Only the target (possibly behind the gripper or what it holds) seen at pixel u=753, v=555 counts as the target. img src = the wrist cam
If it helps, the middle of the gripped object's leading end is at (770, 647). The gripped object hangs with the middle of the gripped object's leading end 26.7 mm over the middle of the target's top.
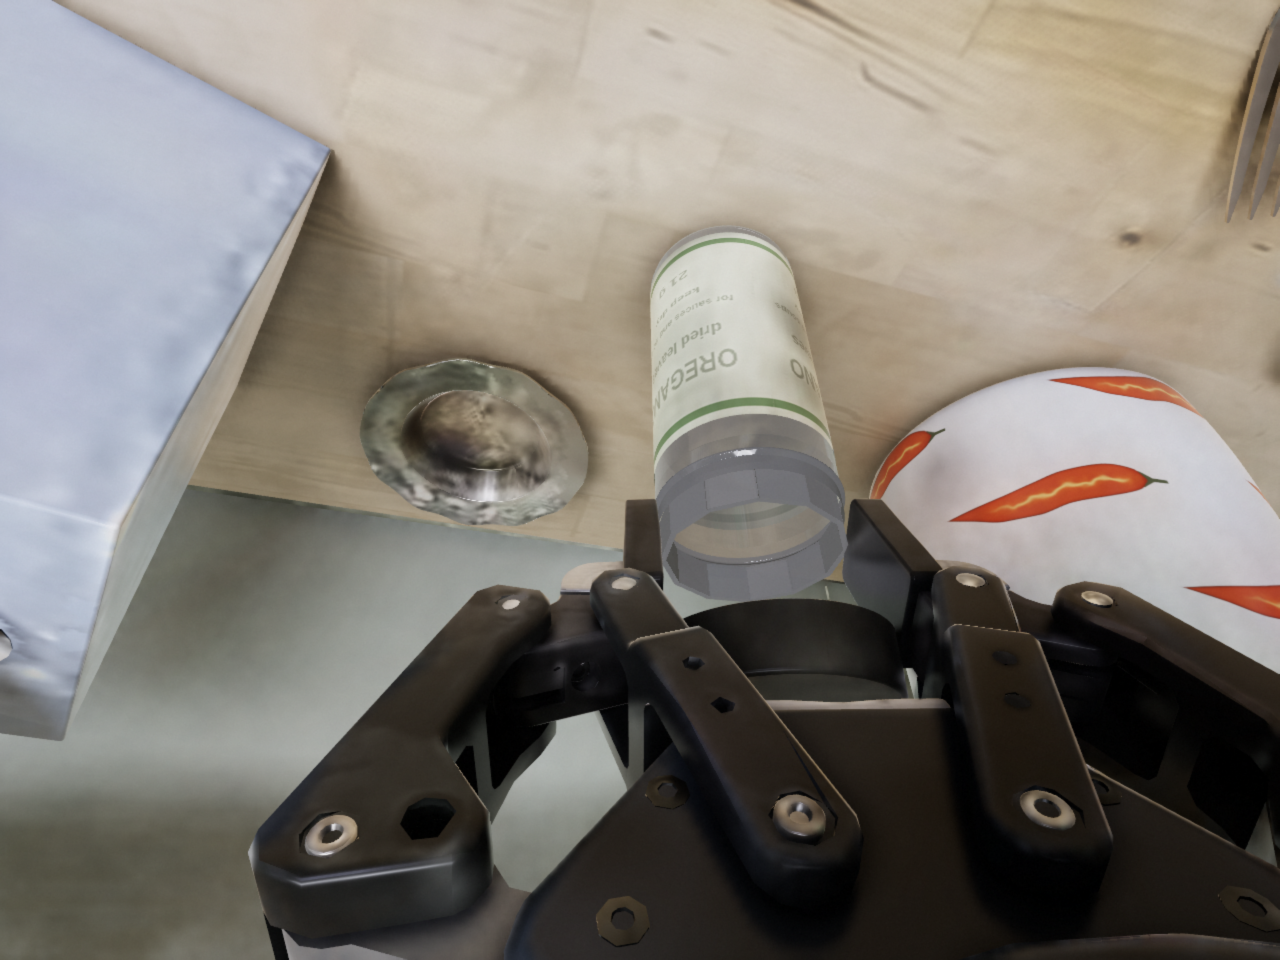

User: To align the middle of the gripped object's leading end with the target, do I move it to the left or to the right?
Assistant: Left
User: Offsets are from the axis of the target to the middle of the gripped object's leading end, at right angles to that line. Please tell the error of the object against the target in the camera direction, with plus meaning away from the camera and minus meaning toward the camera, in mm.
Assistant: -5.9 mm
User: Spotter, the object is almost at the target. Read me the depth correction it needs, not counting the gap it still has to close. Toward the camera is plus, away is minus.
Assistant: -5.9 mm
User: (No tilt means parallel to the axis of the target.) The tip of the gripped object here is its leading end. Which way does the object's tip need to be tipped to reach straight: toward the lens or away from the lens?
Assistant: Away from the lens, by 6°.
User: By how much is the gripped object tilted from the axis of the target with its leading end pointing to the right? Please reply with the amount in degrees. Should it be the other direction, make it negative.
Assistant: 1
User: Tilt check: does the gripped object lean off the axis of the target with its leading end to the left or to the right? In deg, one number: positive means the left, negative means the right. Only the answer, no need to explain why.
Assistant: -1
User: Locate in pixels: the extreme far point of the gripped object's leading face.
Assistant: (775, 684)
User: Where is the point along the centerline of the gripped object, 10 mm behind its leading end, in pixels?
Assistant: (776, 695)
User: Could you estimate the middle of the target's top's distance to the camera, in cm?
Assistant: 17.6 cm
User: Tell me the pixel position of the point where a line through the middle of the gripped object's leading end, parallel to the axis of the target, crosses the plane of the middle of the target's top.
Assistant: (754, 541)
